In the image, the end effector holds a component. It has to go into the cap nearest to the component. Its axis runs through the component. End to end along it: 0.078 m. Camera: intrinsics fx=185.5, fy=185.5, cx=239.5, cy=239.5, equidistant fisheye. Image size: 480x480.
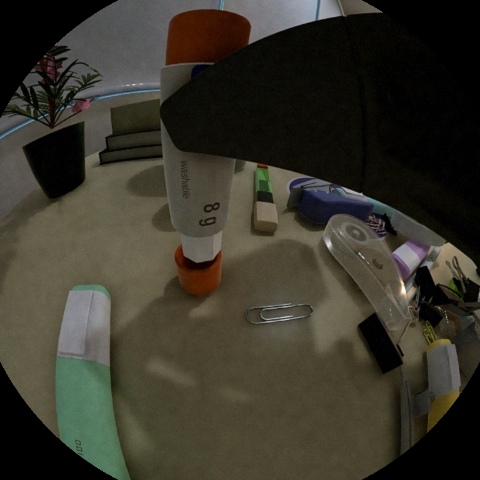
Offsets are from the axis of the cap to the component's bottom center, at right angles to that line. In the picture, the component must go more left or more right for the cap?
More left
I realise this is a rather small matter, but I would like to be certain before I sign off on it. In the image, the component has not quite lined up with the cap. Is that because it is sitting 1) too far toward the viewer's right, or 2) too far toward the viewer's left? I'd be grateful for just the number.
1
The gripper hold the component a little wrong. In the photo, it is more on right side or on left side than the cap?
Right side
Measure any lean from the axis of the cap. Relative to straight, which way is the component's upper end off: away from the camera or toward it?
Its upper end is off toward the camera.
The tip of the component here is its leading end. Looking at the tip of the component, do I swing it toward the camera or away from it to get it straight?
Toward
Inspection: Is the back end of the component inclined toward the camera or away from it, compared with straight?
The back end is inclined 6.5° toward the camera.
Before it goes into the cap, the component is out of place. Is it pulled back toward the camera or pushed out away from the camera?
Pulled back
